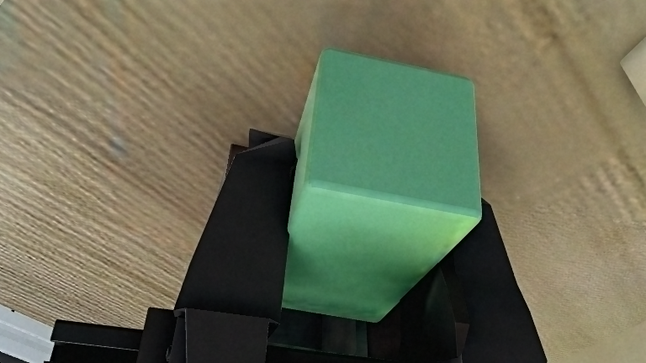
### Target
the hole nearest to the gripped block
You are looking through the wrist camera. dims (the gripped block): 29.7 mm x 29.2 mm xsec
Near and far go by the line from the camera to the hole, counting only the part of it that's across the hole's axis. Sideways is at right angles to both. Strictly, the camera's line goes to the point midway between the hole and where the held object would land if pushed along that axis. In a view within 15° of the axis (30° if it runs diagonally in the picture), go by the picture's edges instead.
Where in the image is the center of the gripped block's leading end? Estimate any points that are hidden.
(326, 258)
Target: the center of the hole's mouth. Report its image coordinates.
(297, 288)
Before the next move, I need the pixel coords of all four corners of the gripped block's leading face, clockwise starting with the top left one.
(277, 197), (383, 216), (379, 325), (261, 306)
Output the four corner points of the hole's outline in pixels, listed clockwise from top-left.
(244, 228), (353, 249), (356, 355), (229, 336)
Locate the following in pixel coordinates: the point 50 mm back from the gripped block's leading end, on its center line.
(386, 152)
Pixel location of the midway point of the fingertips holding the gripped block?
(357, 173)
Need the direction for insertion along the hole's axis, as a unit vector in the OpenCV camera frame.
[-0.30, 0.65, 0.70]
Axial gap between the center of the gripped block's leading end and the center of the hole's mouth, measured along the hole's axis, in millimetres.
4.9 mm
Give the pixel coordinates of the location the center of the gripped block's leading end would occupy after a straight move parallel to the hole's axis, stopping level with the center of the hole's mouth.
(320, 269)
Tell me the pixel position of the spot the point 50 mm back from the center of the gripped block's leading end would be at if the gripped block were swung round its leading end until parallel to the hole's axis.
(406, 114)
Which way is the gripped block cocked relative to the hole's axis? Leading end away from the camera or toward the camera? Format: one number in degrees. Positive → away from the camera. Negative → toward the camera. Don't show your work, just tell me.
13
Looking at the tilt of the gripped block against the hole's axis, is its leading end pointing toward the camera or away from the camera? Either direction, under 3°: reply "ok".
Away
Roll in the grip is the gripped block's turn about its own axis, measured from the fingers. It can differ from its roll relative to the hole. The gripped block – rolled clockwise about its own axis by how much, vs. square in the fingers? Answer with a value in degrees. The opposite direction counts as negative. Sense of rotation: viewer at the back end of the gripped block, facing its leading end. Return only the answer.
1
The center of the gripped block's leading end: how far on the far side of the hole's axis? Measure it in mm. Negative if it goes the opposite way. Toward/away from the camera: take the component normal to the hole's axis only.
8.7
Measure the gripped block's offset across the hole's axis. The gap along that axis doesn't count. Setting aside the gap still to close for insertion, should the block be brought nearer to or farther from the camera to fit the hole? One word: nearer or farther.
nearer
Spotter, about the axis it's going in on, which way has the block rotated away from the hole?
Clockwise
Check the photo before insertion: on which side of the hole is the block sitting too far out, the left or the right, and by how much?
The right, 2.8 mm
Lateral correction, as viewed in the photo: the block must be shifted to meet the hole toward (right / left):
Left
